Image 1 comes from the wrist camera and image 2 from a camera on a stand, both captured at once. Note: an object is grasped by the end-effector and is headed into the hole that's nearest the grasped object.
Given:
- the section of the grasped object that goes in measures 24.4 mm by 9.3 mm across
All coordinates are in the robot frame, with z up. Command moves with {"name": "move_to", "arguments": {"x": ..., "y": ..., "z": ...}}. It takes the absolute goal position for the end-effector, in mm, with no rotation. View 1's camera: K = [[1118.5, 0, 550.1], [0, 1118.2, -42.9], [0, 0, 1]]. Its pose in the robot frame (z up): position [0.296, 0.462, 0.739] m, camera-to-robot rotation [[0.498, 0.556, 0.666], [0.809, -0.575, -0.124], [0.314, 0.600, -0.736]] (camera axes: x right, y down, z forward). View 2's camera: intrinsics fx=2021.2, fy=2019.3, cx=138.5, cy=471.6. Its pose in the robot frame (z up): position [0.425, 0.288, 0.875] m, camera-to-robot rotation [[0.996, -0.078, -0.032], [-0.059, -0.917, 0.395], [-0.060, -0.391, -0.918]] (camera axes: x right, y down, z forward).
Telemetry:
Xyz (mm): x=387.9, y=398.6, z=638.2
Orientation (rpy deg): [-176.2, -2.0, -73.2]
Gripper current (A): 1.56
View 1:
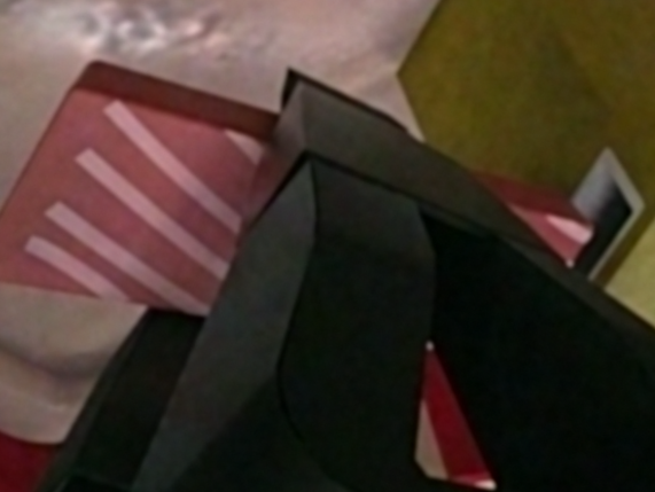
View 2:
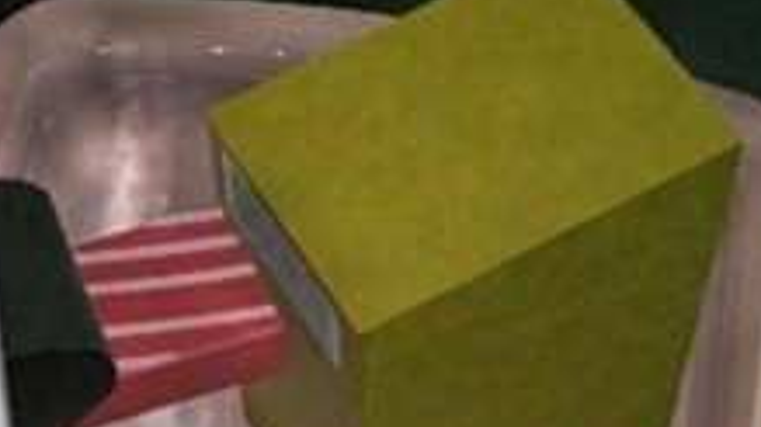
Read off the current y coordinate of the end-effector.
398.6 mm
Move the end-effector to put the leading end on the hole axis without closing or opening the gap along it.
{"name": "move_to", "arguments": {"x": 386.6, "y": 401.6, "z": 634.9}}
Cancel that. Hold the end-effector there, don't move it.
{"name": "move_to", "arguments": {"x": 387.9, "y": 398.6, "z": 638.2}}
